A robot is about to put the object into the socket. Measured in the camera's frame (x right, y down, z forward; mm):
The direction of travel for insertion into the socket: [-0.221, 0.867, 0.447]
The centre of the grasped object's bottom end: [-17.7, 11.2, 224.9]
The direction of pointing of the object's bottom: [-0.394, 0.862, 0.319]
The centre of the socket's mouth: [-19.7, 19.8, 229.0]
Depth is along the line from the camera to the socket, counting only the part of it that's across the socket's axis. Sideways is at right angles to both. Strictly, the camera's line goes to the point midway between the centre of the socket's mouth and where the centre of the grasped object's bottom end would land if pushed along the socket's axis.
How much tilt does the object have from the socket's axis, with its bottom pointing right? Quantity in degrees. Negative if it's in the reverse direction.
-10

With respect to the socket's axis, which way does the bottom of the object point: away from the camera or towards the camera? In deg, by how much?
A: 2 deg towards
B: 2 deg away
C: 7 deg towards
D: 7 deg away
C

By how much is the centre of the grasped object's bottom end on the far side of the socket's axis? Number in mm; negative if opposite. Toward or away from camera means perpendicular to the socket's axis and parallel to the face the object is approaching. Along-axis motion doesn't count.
+0.3

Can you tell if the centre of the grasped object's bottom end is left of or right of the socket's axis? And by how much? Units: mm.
0.2 mm left
